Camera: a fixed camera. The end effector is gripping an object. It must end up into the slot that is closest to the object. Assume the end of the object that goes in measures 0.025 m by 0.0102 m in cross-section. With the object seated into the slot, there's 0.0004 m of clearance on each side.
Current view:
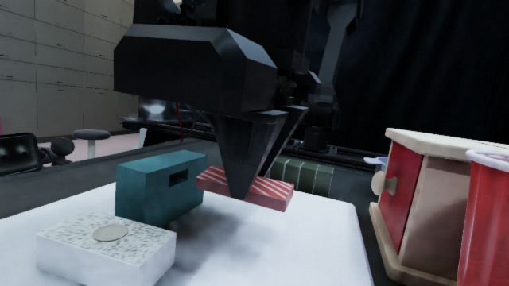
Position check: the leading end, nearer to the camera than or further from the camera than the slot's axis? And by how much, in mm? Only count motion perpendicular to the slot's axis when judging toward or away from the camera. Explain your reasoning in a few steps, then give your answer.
Leading end at (204, 176), slot at (179, 177)
Gap along the axis ≈ 22.5 mm
Pushed straight in, it lands at (182, 170)
Its miss has a component of 0.7 px further from the camera
Scale that way ≈ 0.66 px/mm
Offset = 0.7 / 0.66 = 1.1 mm
Answer: Further, 1.1 mm

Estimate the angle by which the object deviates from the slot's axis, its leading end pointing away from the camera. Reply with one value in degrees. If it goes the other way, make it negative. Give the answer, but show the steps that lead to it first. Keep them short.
If it were straight, the object would be seen about 61° from end-on
It's seen about 59° from end-on
Its back end leans 61 - 59 = 2° nearer to the camera, so its leading end points further from the camera
Answer: 2

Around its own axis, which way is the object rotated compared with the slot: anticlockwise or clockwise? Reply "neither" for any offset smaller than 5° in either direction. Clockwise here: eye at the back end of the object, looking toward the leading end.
Anticlockwise

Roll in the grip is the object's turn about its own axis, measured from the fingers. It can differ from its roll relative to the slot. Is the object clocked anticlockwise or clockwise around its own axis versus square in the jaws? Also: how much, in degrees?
Anticlockwise, 9°

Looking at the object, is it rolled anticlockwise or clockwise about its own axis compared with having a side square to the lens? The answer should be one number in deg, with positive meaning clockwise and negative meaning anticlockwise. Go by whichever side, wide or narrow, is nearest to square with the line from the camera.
-34

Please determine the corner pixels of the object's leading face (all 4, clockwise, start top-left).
(194, 177), (211, 164), (212, 175), (195, 188)

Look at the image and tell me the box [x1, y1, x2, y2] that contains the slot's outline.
[168, 168, 188, 187]

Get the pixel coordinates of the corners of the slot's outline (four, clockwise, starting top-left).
(169, 175), (188, 168), (187, 179), (168, 187)

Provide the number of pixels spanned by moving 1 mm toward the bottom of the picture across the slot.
1.2

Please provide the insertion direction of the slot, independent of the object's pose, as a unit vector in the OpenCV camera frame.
[-0.93, -0.18, 0.34]

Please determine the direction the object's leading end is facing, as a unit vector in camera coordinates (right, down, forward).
[-0.92, -0.17, 0.36]

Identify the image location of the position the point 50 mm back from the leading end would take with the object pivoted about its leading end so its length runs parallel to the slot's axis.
(258, 190)

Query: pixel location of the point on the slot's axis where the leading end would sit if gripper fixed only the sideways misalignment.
(201, 183)
